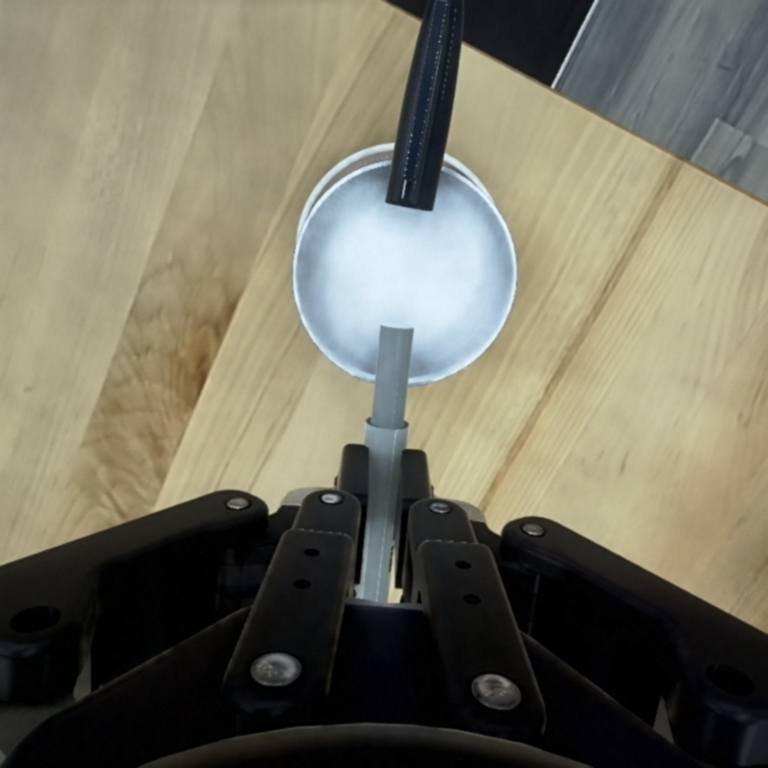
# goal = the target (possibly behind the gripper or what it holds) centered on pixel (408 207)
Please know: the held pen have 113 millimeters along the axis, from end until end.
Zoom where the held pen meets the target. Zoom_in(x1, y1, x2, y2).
zoom_in(330, 130, 660, 460)
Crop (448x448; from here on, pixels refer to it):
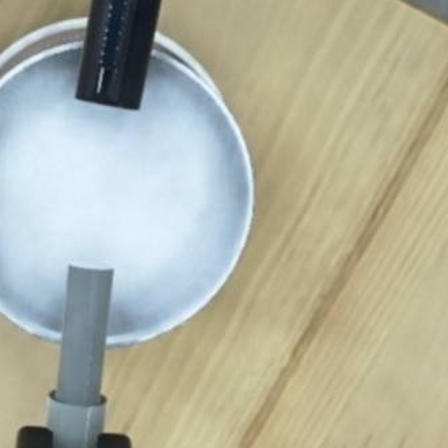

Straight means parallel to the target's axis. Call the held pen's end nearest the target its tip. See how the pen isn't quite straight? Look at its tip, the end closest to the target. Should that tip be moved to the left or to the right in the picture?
Right

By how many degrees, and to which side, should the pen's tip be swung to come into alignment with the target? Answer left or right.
4.9 degrees, right

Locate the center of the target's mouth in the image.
(106, 105)

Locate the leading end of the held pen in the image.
(91, 265)

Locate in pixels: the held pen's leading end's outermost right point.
(114, 267)

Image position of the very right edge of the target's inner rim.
(134, 110)

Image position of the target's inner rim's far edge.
(106, 105)

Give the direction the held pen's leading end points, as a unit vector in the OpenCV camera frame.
[0.10, -0.97, -0.24]

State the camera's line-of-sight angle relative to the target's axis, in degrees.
89.6

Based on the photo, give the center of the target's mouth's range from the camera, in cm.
16.6 cm

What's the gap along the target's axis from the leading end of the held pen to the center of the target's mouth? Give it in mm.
30 mm

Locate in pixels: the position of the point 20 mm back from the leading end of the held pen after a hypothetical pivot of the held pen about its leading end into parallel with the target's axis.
(72, 363)

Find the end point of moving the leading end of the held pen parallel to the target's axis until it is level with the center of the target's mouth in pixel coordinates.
(121, 108)
